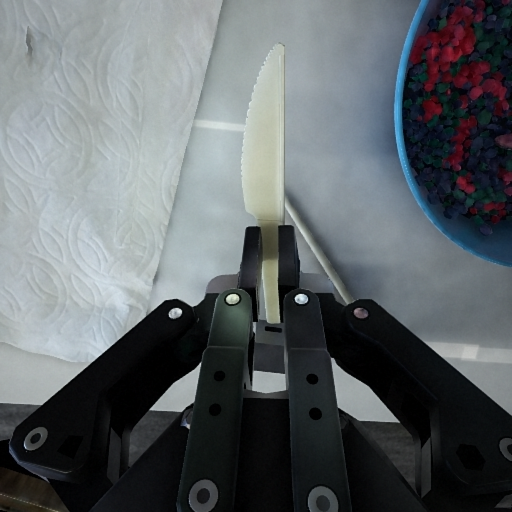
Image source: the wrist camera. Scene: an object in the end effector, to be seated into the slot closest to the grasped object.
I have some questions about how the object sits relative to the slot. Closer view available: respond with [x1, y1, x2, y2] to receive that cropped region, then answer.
[220, 250, 320, 350]
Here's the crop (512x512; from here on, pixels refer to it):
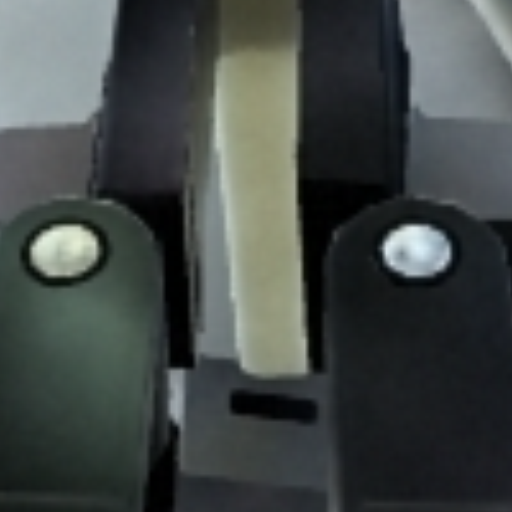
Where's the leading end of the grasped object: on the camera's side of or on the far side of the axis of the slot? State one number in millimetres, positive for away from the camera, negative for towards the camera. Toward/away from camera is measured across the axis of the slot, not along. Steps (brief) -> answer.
Leading end at x=279, y=369, slot at x=273, y=406
Gap along the axis ≈ 4.1 mm
Pushed straight in, it lands at x=273, y=387
Its miss has a component of 18.1 px away from the camera
Scale that way ≈ 7.3 px/mm
Offset = 18.1 / 7.3 = 2.5 mm
Final answer: +2.5
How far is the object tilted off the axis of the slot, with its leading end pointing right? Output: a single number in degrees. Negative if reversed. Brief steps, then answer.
Leading end at x=279, y=369
50 mm back along its center line: x=270, y=93
If it were straight, that would be at x=378, y=94
The difference has a component of 101.8 px left
At about 10.51 px/mm, that's 101.8 / 10.51 = 9.7 mm
Its tail end leans asin(9.7 / 50) = 11° that way, so its leading end points right
Final answer: +11
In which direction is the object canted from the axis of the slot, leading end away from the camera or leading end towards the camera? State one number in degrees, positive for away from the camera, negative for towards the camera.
+4
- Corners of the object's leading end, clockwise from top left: x=242, y=360, x=316, y=359, x=317, y=377, x=242, y=379
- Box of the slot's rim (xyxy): [228, 390, 318, 423]
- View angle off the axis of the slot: 32°
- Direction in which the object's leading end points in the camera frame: [0.06, 0.67, 0.74]
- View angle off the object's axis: 31°
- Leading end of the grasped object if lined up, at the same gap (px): x=280, y=388
